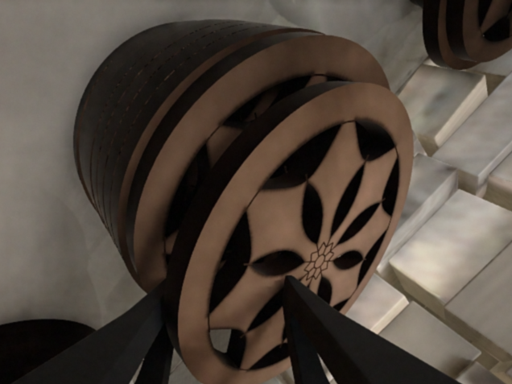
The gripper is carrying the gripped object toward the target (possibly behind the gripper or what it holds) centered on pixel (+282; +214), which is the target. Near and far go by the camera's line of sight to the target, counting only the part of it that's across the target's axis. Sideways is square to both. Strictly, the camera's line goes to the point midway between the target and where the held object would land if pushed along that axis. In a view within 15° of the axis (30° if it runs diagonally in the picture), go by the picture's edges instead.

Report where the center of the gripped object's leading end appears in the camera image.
[301, 250]

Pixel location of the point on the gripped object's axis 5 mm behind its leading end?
[310, 256]

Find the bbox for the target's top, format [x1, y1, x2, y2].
[133, 35, 393, 322]

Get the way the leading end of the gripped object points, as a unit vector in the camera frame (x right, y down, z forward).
[-0.58, -0.42, 0.70]

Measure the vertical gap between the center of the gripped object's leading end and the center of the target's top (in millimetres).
14.2 mm

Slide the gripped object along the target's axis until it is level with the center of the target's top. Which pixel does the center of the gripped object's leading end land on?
[281, 233]

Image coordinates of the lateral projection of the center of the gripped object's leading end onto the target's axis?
[304, 231]

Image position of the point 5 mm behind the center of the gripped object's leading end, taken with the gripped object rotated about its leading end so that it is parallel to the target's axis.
[309, 257]

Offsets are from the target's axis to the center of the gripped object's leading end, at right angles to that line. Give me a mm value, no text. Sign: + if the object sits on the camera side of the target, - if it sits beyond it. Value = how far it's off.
-9.4

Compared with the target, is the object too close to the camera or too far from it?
Too far

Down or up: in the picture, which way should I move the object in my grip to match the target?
up

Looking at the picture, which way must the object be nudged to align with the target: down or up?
Up

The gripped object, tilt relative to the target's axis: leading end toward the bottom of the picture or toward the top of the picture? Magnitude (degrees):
Down, 9°

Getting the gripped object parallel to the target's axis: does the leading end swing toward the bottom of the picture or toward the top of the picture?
Up

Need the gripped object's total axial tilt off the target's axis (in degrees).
9°
